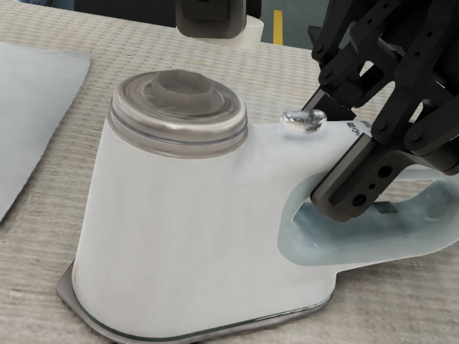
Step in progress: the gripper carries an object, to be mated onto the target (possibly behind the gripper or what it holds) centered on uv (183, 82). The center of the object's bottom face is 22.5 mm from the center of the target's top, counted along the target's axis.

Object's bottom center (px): (217, 36)
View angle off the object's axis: 80°
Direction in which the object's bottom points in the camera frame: [-0.21, 0.90, 0.37]
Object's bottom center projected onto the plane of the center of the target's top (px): (208, 93)
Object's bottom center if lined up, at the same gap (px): (191, 25)
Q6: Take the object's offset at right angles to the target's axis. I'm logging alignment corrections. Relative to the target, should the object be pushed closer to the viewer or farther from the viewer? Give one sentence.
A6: It should be pushed farther from the viewer.
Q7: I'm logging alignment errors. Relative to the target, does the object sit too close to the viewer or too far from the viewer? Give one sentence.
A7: It sits too close to the viewer.
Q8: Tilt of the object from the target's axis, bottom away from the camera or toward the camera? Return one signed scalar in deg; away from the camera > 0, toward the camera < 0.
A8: -9
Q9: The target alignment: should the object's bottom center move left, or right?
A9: Left
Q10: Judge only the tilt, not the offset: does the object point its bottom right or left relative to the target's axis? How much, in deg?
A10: Left, 3°
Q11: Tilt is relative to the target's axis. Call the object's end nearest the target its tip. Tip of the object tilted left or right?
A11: Left
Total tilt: 10°
